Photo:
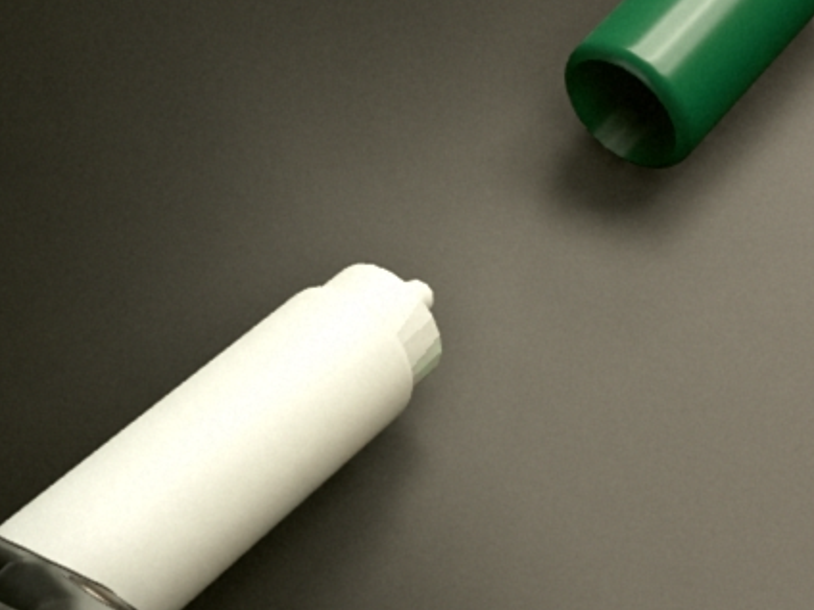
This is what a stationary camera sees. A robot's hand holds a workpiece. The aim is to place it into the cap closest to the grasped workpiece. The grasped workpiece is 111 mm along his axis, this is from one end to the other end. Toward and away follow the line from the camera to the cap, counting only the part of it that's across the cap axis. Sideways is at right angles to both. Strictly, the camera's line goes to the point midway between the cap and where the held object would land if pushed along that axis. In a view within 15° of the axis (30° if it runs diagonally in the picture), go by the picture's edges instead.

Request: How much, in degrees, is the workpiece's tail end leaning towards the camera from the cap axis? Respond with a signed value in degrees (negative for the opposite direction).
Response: +11
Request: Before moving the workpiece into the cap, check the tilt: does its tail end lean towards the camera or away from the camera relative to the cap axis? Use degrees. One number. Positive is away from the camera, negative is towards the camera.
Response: -11
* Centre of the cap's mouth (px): (622, 112)
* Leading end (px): (425, 289)
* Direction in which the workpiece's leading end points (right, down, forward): [0.53, -0.54, 0.65]
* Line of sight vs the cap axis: 56°
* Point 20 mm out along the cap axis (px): (523, 216)
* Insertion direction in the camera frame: [0.55, -0.67, 0.50]
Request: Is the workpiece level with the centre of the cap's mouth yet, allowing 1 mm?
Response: No
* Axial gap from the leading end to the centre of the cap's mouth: 35.3 mm
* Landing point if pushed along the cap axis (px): (606, 101)
